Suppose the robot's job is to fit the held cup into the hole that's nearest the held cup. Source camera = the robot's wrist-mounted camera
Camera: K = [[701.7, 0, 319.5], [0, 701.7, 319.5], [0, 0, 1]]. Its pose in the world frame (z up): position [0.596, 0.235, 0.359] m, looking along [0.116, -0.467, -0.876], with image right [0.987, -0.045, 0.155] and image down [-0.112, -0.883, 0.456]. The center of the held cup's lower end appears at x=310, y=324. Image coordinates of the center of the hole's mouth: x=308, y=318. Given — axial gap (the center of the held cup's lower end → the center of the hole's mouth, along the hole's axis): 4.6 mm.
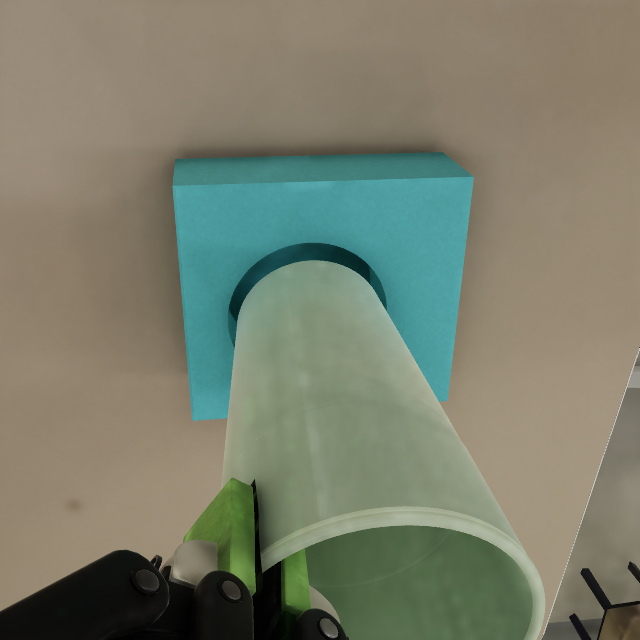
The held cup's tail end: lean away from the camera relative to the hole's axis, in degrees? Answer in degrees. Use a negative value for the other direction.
+2.5

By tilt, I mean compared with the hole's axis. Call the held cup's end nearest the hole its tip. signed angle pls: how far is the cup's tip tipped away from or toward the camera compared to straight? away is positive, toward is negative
-2.5°

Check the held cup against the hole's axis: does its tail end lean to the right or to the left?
Left

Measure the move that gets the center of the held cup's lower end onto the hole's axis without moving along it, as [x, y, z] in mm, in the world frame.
[0.0, 0.7, 0.0]

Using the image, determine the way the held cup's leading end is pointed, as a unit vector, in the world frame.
[0.04, 0.05, -1.00]

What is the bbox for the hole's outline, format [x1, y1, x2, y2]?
[227, 242, 386, 385]

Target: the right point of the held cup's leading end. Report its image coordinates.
x=379, y=304

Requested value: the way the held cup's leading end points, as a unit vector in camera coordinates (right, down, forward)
[-0.12, -0.50, 0.85]

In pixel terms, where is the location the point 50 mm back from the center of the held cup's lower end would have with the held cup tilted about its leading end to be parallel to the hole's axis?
x=328, y=384

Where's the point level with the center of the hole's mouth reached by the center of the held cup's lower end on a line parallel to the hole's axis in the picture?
x=308, y=319
